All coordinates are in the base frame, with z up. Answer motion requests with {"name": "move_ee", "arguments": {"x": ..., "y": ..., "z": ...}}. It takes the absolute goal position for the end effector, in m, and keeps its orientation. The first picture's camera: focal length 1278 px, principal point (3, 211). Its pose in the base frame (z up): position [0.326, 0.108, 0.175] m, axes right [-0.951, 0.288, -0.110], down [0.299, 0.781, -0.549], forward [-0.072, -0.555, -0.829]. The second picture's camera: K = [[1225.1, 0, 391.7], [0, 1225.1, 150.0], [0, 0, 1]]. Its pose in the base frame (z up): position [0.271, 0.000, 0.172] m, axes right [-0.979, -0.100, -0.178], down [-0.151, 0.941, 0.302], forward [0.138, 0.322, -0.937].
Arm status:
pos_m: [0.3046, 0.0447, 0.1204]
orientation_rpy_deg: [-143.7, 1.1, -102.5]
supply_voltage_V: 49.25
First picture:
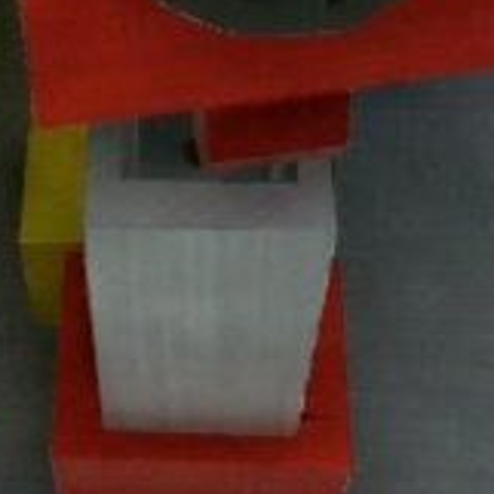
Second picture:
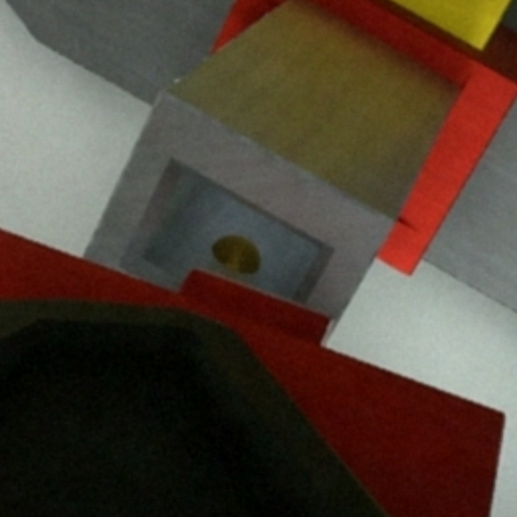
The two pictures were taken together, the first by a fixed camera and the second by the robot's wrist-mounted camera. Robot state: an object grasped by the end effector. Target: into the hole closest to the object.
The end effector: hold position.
{"name": "move_ee", "arguments": {"x": 0.3046, "y": 0.0447, "z": 0.1204}}
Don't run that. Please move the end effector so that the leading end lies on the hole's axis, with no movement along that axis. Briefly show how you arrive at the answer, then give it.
Now at [0.3046, 0.0447, 0.1204]
Move by [0.0038, -0.0040, 0.0000]
x: 0.3046 + 0.0038 = 0.3084
y: 0.0447 - 0.0040 = 0.0407
z: 0.1204 + 0.0000 = 0.1204
=> {"name": "move_ee", "arguments": {"x": 0.3084, "y": 0.0407, "z": 0.1204}}
